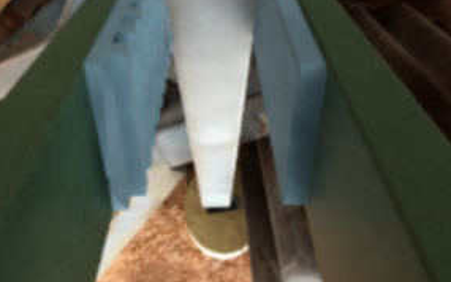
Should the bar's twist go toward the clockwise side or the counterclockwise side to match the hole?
counterclockwise
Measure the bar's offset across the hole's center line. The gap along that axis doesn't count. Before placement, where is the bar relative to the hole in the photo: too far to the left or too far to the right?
It's too far to the left.
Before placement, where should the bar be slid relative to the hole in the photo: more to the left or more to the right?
It should be slid more to the right.
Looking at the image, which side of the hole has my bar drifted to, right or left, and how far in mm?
Left, 5 mm
